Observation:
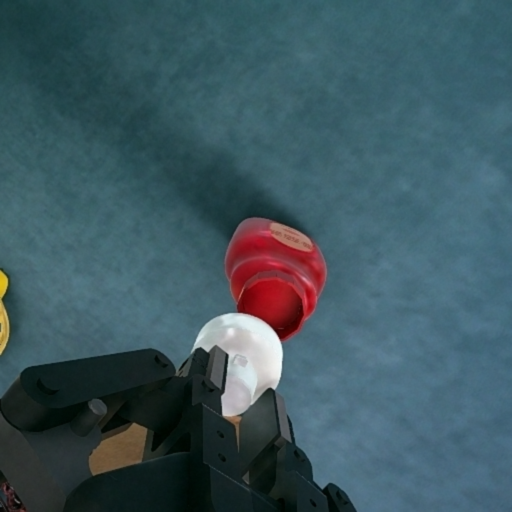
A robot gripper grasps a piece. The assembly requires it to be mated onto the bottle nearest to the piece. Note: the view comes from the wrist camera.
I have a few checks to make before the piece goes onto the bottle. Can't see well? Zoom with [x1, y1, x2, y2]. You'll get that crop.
[130, 250, 360, 480]
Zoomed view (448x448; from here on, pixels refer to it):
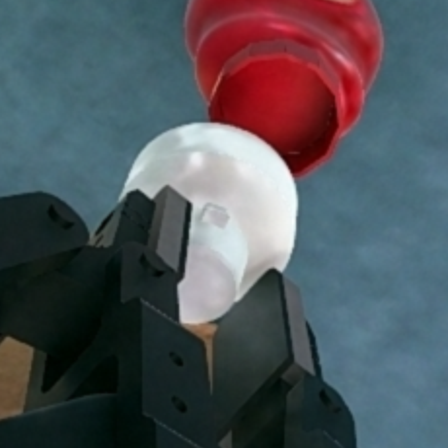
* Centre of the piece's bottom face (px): [212, 197]
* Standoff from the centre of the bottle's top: 21.3 mm

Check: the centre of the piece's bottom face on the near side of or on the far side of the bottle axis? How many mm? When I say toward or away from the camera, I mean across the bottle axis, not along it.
14.9 mm to the far side

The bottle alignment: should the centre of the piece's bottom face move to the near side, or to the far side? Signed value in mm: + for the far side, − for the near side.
-14.9
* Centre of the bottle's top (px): [276, 117]

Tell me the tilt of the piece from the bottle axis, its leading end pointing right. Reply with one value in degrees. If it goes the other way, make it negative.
1

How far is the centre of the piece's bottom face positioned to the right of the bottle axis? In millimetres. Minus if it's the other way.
-13.3

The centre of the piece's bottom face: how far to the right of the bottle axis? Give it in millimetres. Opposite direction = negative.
-13.3
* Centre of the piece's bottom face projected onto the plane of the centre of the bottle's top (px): [219, 162]
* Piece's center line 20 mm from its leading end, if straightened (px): [203, 236]

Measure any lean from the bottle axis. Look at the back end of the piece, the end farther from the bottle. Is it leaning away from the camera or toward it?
Away

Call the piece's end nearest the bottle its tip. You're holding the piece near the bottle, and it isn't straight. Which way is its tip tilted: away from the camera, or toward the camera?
toward
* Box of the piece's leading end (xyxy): [128, 121, 297, 267]
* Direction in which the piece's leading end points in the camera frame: [0.10, -0.36, 0.93]
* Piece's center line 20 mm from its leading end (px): [200, 246]
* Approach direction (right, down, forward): [0.06, -0.24, 0.97]
